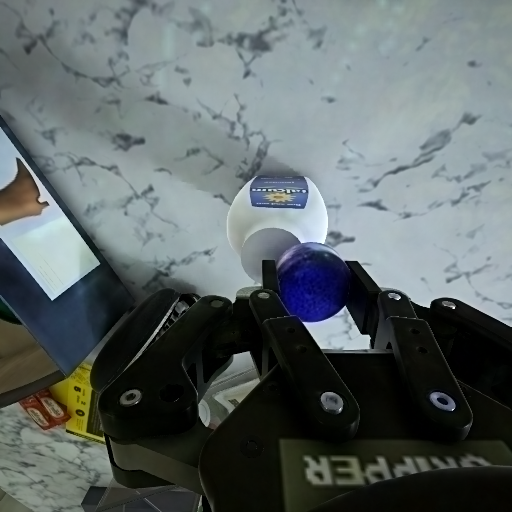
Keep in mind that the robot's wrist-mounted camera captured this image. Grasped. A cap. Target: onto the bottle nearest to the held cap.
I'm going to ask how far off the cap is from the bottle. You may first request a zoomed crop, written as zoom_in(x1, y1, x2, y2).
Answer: zoom_in(200, 180, 420, 400)
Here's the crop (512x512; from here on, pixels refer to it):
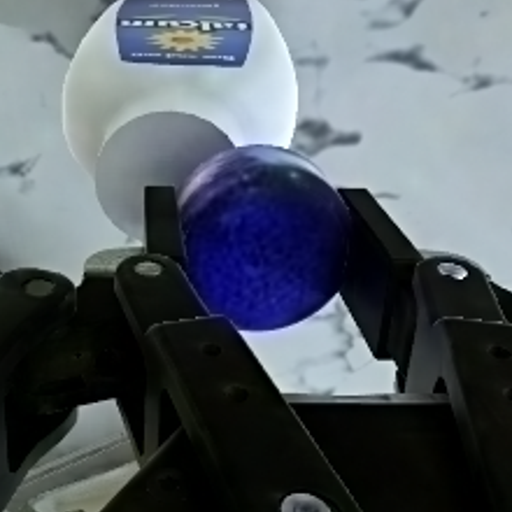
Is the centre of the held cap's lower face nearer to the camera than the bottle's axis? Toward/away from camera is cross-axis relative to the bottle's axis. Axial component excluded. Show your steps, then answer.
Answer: Leading end at (252,225), bottle at (168,182)
Gap along the axis ≈ 7.9 mm
Pushed straight on, it lands at (250,209)
Its miss has a component of 26.2 px further from the camera
Scale that way ≈ 3.73 px/mm
Offset = 26.2 / 3.73 = 7.0 mm
Answer: No
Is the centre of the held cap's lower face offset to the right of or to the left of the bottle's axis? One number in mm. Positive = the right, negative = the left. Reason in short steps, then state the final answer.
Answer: Leading end at (252,225), bottle at (168,182)
Gap along the axis ≈ 7.9 mm
Pushed straight on, it lands at (250,209)
Its miss has a component of 82.2 px to the right
Scale that way ≈ 4.17 px/mm
Offset = 82.2 / 4.17 = 19.7 mm
Answer: 19.7
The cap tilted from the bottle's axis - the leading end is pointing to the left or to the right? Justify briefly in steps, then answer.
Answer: Leading end at (252,225)
10 mm back along its center line: (260,244)
If it were straight, that would be at (254,246)
The difference has a component of 5.7 px to the right
At about 4.62 px/mm, that's 5.7 / 4.62 = 1.2 mm
Its tail end leans asin(1.2 / 10) = 7° that way, so its leading end points to the left
Answer: Left
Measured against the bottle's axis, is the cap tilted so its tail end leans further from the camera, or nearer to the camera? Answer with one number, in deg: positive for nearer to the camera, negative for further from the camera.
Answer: 3
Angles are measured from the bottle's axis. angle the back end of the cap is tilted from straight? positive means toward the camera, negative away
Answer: +3°
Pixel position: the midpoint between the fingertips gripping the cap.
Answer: (251,221)
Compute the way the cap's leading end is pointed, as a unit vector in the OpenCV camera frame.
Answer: [-0.02, -0.36, 0.93]
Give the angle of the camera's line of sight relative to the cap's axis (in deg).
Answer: 27°
